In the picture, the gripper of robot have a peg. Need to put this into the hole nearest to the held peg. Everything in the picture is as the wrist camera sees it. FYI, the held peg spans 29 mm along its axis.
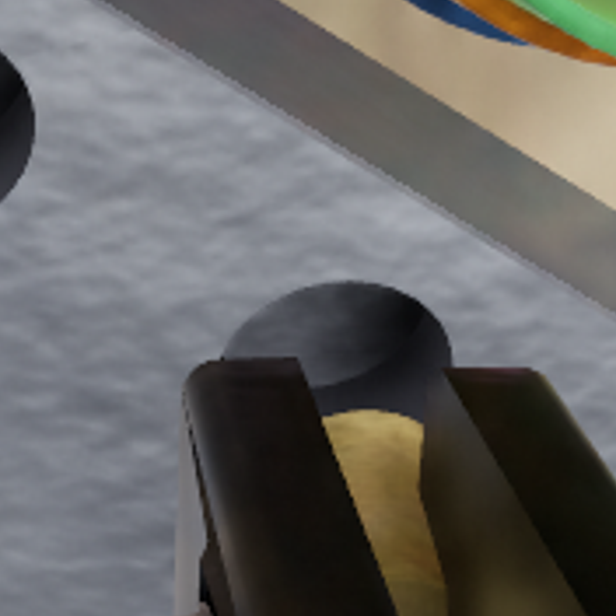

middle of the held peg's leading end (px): (352, 489)
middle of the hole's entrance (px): (332, 382)
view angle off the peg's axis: 38 degrees
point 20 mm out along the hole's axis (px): (366, 574)
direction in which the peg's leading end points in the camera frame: [0.07, -0.47, 0.88]
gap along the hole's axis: 22.1 mm
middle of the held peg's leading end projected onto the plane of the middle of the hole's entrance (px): (315, 280)
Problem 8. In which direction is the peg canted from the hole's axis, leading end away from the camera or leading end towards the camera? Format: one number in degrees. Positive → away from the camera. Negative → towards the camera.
+1
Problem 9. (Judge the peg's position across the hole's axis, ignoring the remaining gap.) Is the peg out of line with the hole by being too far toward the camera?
Yes
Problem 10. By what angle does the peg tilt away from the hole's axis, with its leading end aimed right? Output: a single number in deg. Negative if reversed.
+3
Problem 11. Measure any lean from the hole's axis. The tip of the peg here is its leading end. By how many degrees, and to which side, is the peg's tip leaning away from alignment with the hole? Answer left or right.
3 degrees, right
